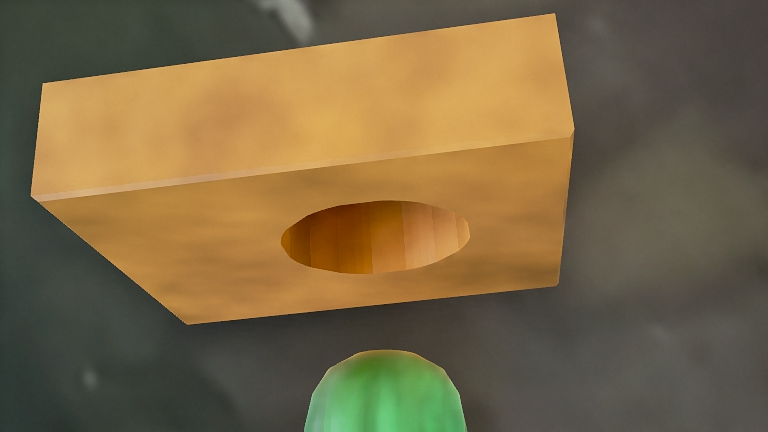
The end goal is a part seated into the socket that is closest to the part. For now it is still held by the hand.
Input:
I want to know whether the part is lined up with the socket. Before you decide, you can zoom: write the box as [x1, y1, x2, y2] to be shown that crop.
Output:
[170, 52, 550, 432]
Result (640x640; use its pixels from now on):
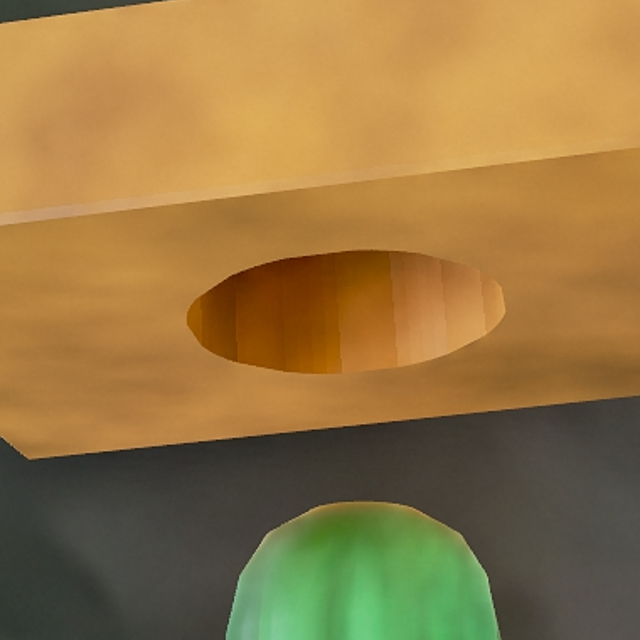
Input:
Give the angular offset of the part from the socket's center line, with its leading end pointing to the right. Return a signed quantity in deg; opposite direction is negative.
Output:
4
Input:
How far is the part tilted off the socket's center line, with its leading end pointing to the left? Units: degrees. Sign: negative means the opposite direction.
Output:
-4
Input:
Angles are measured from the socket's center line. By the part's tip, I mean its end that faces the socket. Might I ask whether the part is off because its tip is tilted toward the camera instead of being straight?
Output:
Yes
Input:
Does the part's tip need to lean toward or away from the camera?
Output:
It needs to lean away from the camera.
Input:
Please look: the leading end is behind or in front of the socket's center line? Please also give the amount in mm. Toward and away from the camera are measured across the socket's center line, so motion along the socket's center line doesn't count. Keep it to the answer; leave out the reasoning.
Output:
behind, 4 mm
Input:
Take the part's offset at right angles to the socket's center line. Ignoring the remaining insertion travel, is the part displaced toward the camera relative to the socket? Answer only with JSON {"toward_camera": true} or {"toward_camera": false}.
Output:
{"toward_camera": false}
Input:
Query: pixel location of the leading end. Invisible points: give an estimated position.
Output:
[363, 509]
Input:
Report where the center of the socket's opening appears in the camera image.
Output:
[347, 317]
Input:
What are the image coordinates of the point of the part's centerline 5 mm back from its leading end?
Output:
[363, 577]
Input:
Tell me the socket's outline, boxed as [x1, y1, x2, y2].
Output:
[186, 250, 505, 373]
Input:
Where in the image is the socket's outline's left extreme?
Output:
[187, 327]
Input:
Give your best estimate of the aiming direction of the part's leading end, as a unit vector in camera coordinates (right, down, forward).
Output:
[0.00, -0.93, 0.37]
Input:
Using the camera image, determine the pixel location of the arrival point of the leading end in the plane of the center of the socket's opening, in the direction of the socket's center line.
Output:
[352, 335]
